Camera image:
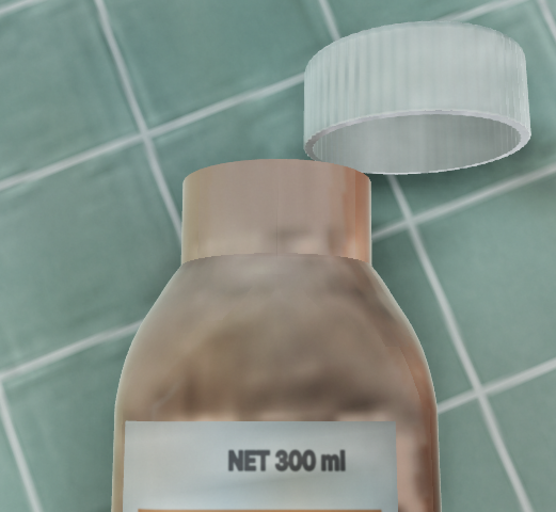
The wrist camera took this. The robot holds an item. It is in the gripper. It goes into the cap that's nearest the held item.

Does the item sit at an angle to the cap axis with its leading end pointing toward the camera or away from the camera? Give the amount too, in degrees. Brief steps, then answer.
If it were straight, the item would be seen about 77° from end-on
It's seen about 75° from end-on
Its rear end leans 77 - 75 = 2° toward the camera, so its leading end points away from the camera
So: Away, 2°
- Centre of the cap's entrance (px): [414, 147]
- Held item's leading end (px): [276, 185]
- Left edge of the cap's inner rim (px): [311, 150]
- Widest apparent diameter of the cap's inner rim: 209 px
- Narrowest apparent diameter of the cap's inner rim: 58 px
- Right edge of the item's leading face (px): [371, 183]
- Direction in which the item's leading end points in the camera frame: [0.01, -0.99, 0.16]
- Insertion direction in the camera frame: [0.00, -0.99, 0.14]
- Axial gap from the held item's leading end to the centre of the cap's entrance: 7.1 mm
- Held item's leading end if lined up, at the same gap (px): [415, 184]
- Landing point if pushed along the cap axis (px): [276, 148]
